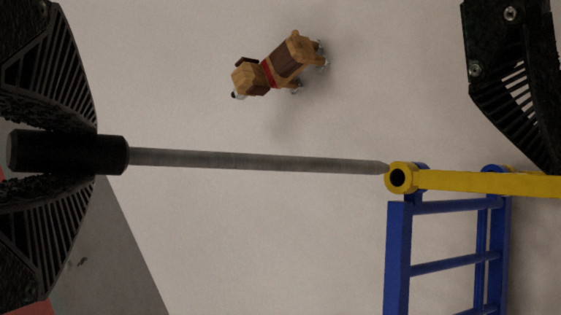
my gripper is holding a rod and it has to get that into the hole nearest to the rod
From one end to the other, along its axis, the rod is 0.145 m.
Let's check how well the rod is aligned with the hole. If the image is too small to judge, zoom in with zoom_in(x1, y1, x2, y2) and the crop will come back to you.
zoom_in(320, 120, 430, 230)
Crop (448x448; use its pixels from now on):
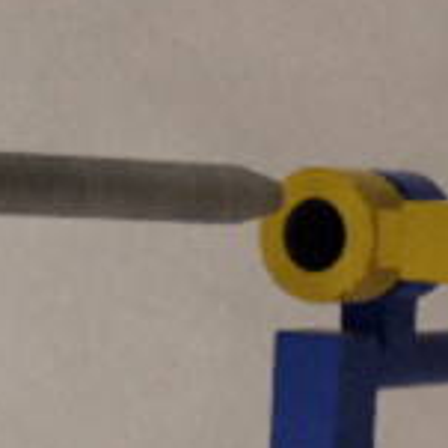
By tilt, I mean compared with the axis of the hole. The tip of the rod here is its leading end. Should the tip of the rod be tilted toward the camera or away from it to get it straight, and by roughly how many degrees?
Away from the camera, 16.0°
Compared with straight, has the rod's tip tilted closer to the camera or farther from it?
Closer to the camera.
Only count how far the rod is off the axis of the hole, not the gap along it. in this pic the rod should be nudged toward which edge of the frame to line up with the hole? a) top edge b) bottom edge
b
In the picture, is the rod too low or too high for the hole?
It's too high in the picture.
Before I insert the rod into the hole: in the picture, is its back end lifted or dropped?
Lifted
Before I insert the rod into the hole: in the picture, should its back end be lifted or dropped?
Dropped
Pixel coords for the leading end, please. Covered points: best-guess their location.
[273, 196]
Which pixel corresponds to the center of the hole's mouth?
[314, 235]
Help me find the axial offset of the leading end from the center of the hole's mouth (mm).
7.6
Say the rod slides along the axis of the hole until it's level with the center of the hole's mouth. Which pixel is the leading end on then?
[314, 197]
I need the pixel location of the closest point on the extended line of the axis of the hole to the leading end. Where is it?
[273, 235]
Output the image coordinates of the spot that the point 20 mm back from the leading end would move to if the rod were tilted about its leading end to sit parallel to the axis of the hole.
[155, 194]
